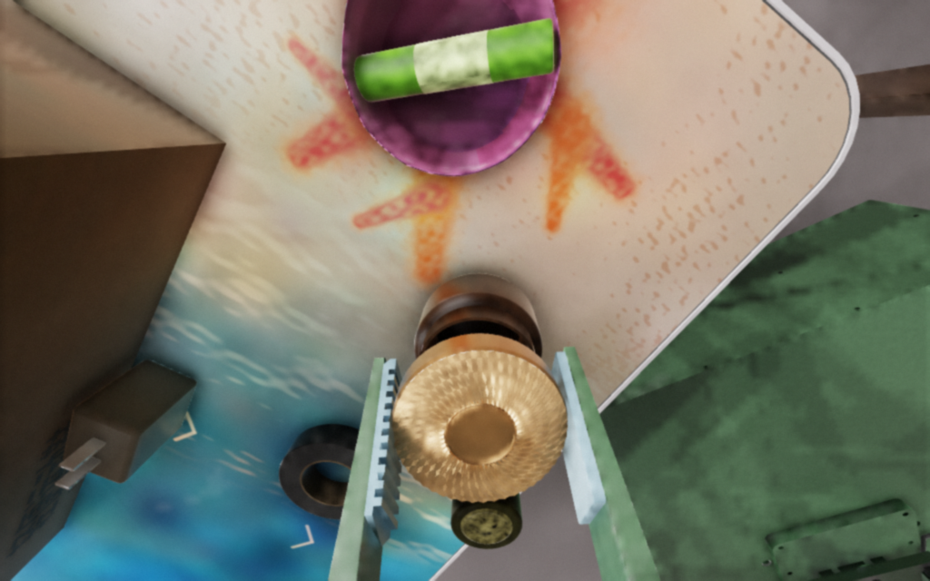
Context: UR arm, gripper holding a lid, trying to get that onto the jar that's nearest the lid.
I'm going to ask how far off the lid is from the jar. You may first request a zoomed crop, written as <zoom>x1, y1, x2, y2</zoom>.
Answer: <zoom>340, 250, 630, 540</zoom>
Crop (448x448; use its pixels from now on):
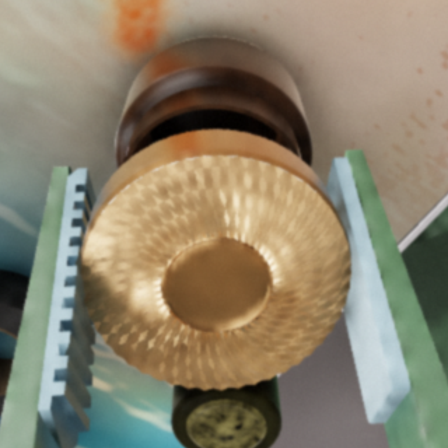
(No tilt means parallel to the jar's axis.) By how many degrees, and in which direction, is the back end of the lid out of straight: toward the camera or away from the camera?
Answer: 7°, toward the camera
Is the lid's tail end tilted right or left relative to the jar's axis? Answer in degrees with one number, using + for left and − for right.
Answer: -3
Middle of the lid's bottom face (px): (213, 245)
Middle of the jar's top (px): (212, 186)
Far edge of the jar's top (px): (212, 259)
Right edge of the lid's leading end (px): (338, 244)
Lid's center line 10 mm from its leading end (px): (216, 274)
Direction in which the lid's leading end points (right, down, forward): [-0.02, -0.27, 0.96]
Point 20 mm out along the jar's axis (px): (212, 239)
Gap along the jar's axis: 2.2 cm
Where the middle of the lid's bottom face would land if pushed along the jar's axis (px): (213, 186)
